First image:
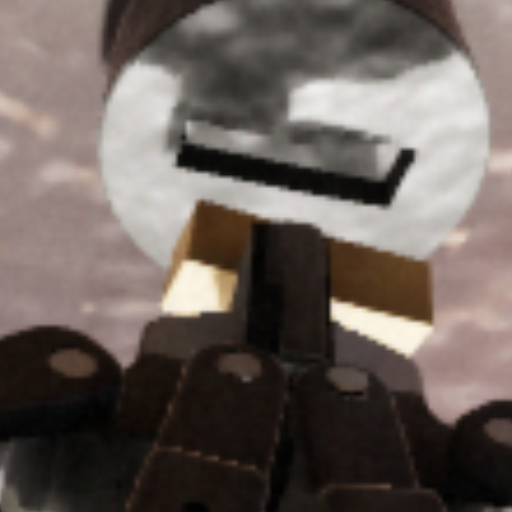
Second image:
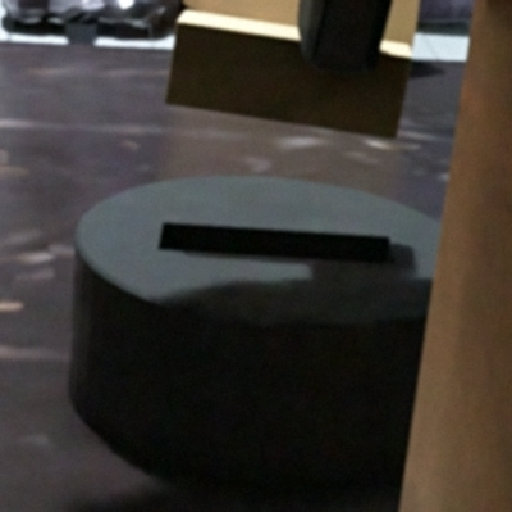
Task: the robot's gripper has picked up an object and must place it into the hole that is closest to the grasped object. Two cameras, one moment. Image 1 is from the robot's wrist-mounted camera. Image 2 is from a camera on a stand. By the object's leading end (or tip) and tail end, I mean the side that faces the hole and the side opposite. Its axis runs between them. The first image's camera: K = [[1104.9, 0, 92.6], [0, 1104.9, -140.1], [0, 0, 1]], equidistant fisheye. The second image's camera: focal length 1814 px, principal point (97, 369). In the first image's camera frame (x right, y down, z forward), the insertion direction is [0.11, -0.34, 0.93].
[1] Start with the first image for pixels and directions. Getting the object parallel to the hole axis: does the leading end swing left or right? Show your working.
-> Leading end at (302, 256)
10 mm back along its center line: (298, 298)
If it were straight, that would be at (305, 295)
The difference has a component of 6.9 px left
At about 6.24 px/mm, that's 6.9 / 6.24 = 1.1 mm
Its tail end leans asin(1.1 / 10) = 6° that way, so its leading end points right
Answer: left
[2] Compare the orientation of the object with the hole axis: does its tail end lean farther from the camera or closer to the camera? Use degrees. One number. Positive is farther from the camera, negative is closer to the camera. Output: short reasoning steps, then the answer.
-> If it were straight, the object would be seen about 40° from end-on
It's seen about 44° from end-on
Its tail end leans 44 - 40 = 4° farther from the camera, so its leading end points closer to the camera
Answer: 4
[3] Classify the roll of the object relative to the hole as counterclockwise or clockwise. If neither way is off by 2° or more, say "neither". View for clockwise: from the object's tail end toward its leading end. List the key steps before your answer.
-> Across its leading end, its midline runs from (185, 221) to (415, 286)
Matched to the hole, that would run from (183, 226) to (418, 282)
So it's rolled about 3° clockwise
Answer: clockwise
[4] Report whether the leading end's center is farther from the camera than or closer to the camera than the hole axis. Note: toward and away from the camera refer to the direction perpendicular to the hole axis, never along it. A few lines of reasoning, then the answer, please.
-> The first image: leading end at (302, 256), hole at (296, 159)
The second image: leading end at (280, 115), hole at (275, 243)
Let g be the gap along the axis, d the offset away from the first image's camera, and s the offset to the right in the first image
s ≈ -0.2 mm
In the first image it looks 16.4 mm out along the axis: 0.58 g + 0.81 d = 16.4
In the second image it looks 22.7 mm out along the axis: 0.93 g + 0.33 d - 0.16 s = 22.7
Solving: g = 23.0 mm, d = 3.7 mm
Answer: farther
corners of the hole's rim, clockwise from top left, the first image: (190, 105), (418, 150), (393, 209), (172, 166)
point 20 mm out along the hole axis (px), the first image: (301, 227)
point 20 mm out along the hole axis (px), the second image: (286, 138)
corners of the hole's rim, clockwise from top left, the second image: (157, 221), (389, 236), (398, 265), (157, 249)
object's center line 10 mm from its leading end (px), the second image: (290, 59)
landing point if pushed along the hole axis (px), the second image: (268, 235)
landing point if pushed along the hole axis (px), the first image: (296, 176)
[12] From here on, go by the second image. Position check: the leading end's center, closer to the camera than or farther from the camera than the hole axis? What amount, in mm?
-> 3.5 mm farther
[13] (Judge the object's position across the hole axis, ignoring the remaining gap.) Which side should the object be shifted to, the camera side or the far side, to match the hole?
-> The camera side, 3.5 mm.
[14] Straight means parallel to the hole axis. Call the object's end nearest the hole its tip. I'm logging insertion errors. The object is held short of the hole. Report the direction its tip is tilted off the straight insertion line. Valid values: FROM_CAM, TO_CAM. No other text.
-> TO_CAM
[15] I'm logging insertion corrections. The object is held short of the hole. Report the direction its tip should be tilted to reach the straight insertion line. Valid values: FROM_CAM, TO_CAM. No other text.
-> FROM_CAM
